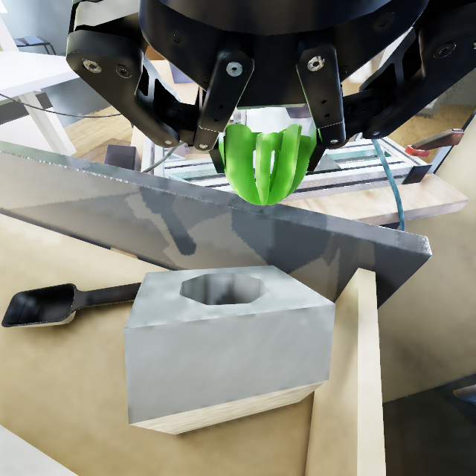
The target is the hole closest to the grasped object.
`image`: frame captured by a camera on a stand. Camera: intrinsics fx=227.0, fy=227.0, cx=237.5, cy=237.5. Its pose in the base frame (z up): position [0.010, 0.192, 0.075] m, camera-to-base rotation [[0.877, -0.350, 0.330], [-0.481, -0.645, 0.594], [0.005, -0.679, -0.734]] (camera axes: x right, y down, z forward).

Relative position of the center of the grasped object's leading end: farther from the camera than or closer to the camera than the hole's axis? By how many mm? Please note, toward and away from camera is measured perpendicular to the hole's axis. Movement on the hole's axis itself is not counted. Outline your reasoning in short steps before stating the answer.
Leading end at [262, 204], hole at [224, 286]
Gap along the axis ≈ 54.4 mm
Pushed straight in, it lands at [259, 275]
Its miss has a component of 11.4 px farther from the camera
Scale that way ≈ 0.46 px/mm
Offset = 11.4 / 0.46 = 24.8 mm
Final answer: Farther, 24.8 mm

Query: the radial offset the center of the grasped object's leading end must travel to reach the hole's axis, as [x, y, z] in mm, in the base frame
[-31.6, -3.4, 15.2]

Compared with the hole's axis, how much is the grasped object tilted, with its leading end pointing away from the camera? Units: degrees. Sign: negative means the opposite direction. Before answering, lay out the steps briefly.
If it were straight, the grasped object would be seen about 90° from end-on
It's seen about 76° from end-on
Its tail end leans 90 - 76 = 14° closer to the camera, so its leading end points farther from the camera
Final answer: 14

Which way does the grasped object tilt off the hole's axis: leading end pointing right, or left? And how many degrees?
0°

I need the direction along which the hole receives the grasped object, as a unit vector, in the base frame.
[-0.32, -0.54, -0.78]

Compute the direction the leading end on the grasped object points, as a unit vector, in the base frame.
[-0.21, -0.37, -0.91]

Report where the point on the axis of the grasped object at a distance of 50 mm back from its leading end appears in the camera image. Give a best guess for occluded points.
[266, 129]

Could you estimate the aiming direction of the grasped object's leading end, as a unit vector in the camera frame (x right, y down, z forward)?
[-0.01, 0.93, 0.38]

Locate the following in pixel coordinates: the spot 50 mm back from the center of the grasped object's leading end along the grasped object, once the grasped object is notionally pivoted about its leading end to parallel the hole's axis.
[264, 132]
